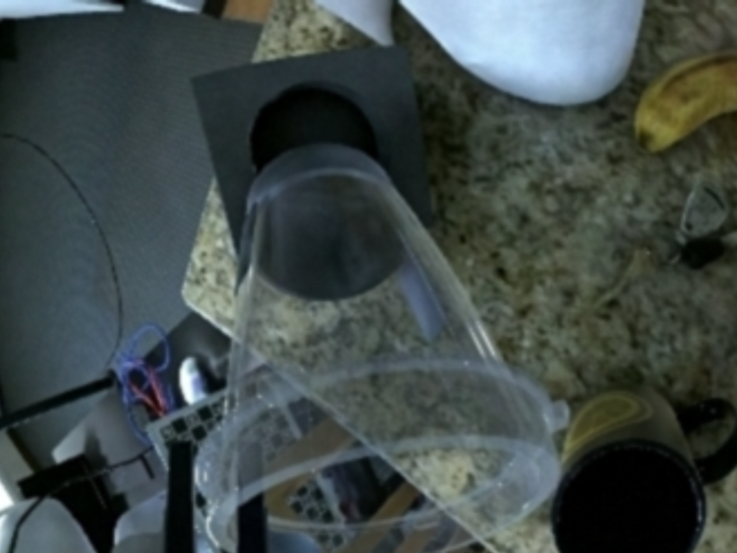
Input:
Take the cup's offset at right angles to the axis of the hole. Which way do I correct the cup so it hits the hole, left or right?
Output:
right
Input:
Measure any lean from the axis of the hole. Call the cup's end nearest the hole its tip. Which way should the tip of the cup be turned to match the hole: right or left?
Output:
Right
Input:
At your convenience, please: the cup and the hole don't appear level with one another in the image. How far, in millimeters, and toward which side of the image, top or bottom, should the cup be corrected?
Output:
Toward the top, 29.9 mm
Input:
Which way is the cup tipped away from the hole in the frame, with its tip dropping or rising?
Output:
rising
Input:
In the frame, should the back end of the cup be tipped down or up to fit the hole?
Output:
up
